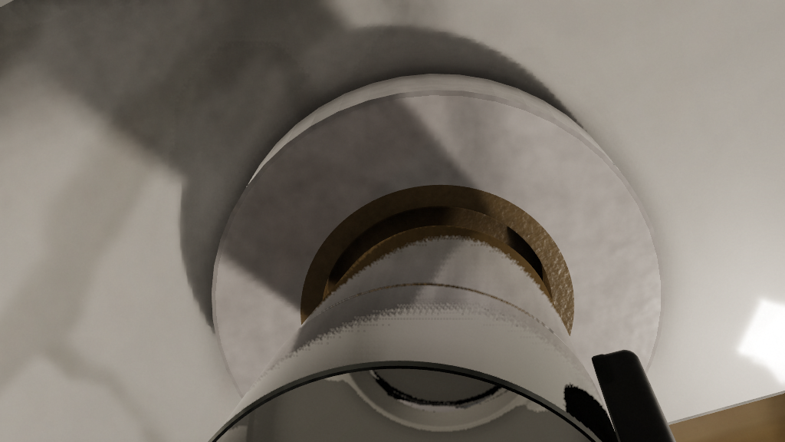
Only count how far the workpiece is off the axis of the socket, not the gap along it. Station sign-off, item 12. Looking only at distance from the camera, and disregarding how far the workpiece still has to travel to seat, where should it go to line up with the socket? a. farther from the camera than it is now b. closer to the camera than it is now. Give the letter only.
a
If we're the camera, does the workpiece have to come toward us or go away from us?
away from us
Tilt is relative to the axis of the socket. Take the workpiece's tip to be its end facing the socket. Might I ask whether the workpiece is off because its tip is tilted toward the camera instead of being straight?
No
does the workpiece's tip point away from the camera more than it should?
yes
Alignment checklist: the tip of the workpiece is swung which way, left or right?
right
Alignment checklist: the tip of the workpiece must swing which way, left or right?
left
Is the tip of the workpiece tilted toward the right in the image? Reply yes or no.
yes
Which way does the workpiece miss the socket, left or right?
right
